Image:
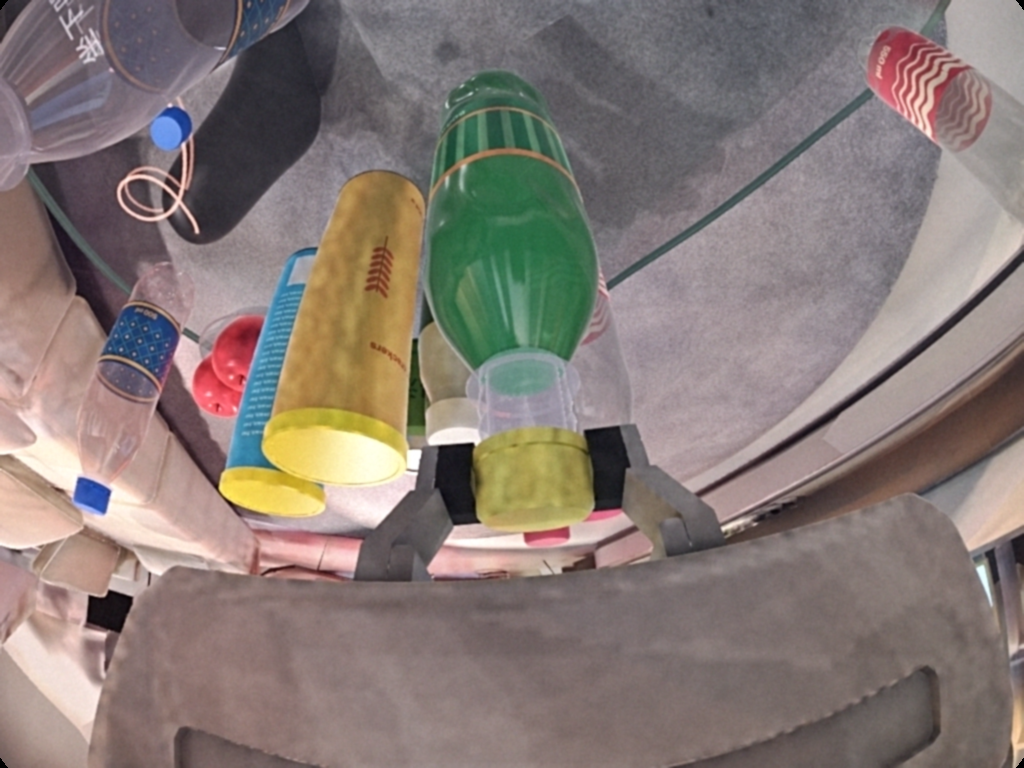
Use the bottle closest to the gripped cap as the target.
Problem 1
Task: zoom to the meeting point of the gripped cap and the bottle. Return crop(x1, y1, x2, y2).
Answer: crop(450, 320, 650, 520)
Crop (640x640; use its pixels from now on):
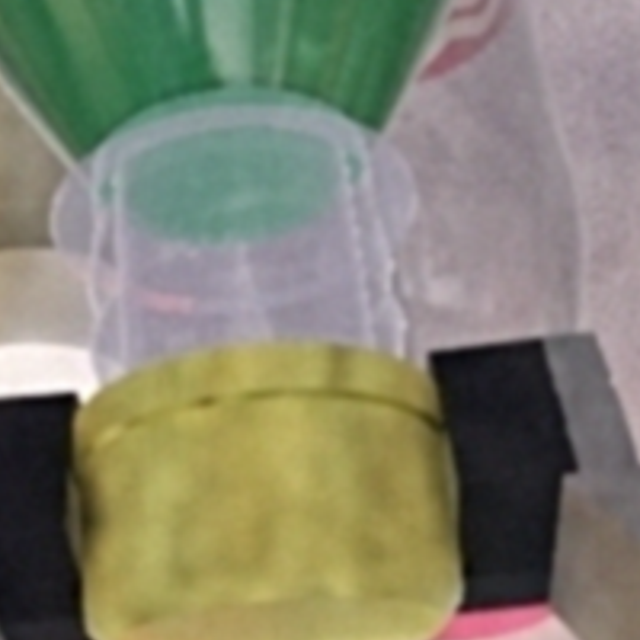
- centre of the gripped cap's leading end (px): (257, 420)
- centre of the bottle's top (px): (252, 397)
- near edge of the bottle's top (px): (245, 329)
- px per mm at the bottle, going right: 11.9
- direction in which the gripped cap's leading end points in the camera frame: [-0.07, -0.85, 0.52]
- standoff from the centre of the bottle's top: 1.5 mm
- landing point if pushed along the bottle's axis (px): (255, 404)

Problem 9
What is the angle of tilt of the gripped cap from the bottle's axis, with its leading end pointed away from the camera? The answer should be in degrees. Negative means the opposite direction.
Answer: -1

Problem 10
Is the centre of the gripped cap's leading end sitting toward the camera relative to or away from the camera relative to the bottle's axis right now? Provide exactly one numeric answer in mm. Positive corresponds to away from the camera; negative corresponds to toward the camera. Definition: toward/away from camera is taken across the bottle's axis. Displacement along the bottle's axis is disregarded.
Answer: 1.5

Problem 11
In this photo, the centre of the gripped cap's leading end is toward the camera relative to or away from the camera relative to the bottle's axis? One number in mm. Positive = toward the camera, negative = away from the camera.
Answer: -1.5
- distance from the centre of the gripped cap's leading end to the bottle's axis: 1.5 mm
